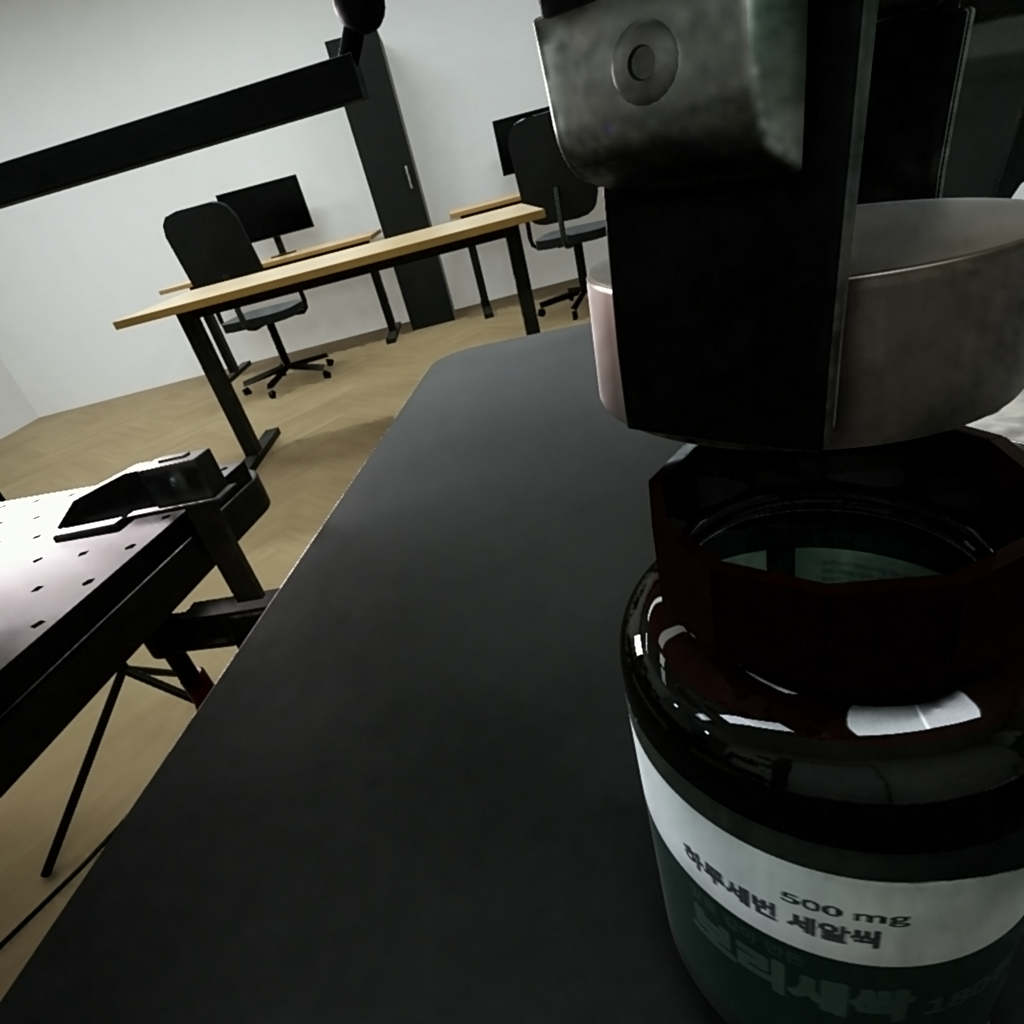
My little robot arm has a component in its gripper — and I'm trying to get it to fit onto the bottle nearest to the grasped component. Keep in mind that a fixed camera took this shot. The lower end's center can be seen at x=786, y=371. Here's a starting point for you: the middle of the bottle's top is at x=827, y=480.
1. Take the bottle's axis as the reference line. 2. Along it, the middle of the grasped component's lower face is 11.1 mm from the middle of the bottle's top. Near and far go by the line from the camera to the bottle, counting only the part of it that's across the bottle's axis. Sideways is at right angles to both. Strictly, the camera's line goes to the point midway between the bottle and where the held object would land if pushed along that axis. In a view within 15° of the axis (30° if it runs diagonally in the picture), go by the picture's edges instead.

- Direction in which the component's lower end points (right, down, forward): [0.17, 0.86, 0.49]
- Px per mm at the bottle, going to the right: 8.4
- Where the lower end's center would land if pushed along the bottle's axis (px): x=787, y=439
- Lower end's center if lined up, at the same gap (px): x=830, y=403
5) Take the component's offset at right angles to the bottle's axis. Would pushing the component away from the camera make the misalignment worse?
Yes
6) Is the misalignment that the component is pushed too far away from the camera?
Yes
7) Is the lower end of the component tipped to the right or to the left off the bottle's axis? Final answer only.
Left
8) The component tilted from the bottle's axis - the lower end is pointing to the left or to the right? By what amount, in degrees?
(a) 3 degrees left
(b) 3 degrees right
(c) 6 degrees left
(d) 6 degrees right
a
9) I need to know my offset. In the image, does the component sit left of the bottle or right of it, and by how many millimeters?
Left of it, 5 mm
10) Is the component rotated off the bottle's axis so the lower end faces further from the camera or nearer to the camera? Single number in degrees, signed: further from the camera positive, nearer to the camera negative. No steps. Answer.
-1
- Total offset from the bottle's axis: 14 mm
